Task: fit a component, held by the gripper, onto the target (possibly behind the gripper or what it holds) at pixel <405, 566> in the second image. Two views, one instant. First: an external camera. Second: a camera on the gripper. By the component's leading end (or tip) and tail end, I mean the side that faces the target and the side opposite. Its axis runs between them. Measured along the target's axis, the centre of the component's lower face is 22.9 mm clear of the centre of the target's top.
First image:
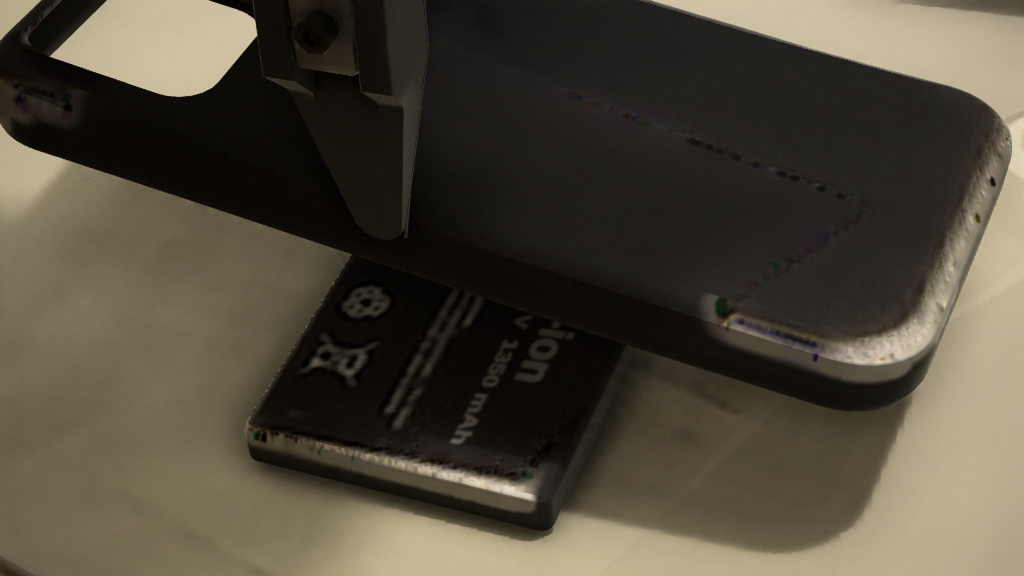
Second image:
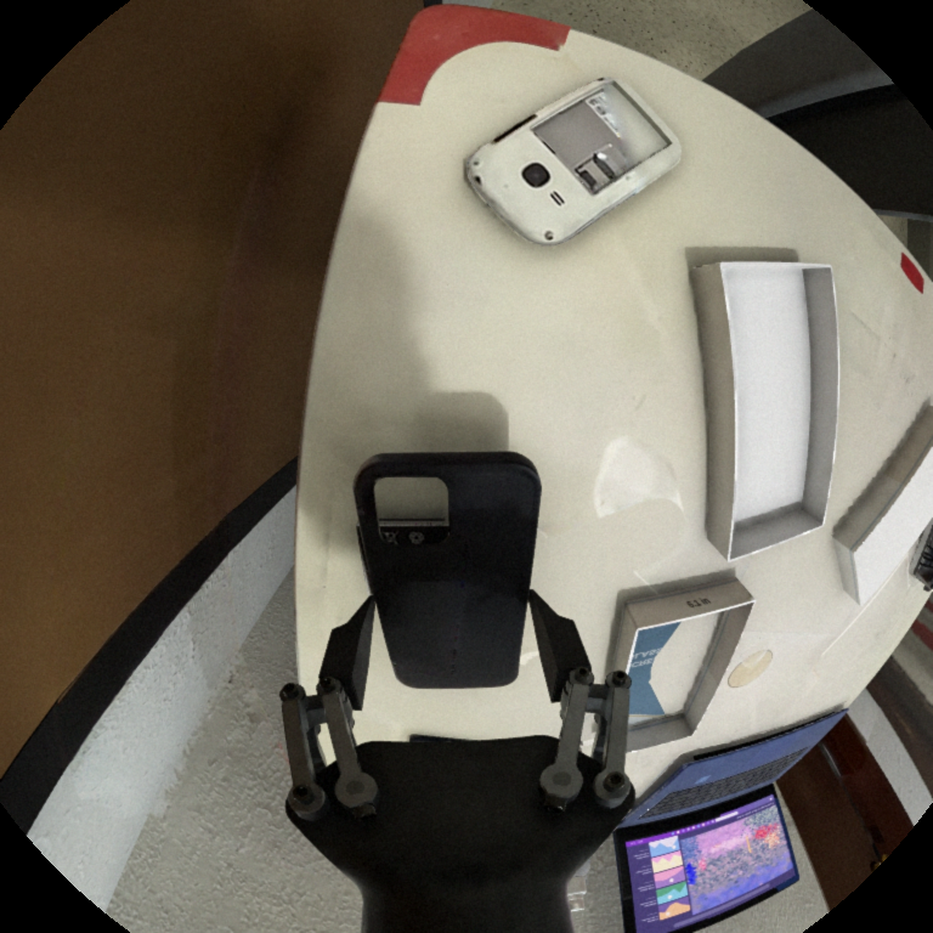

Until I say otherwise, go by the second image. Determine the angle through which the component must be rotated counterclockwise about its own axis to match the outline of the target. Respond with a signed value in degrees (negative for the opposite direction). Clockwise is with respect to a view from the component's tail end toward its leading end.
0.2
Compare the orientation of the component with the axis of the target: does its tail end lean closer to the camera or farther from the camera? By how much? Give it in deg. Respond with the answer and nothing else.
Farther, 7.4 degrees
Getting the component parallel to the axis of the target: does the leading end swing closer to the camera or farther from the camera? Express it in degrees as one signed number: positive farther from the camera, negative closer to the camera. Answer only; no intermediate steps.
7.4
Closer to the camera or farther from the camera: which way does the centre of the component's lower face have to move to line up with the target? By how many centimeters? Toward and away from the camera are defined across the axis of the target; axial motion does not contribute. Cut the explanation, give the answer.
Farther, 0.6 cm
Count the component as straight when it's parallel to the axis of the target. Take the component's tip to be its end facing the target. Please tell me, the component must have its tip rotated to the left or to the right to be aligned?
To the right.
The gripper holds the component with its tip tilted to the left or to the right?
The tip is tilted to the left.
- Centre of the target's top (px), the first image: (450, 354)
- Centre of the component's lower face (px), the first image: (499, 146)
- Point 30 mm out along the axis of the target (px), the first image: (434, 216)
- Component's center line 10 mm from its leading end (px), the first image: (504, 98)
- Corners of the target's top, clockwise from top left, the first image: (365, 224), (654, 283), (548, 503), (235, 428)
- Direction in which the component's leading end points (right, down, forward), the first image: [-0.09, 0.74, 0.67]
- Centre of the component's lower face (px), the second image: (452, 592)
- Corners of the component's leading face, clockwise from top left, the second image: (352, 453), (538, 447), (515, 670), (400, 674)
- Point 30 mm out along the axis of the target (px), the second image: (396, 600)
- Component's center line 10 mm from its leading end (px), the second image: (452, 607)
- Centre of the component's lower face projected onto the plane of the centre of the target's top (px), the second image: (454, 566)
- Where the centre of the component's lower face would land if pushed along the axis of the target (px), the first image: (508, 250)
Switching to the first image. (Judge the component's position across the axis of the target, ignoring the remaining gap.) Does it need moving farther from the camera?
No.
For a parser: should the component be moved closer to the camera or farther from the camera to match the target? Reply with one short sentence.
It should be moved closer to the camera.
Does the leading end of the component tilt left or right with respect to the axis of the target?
Left
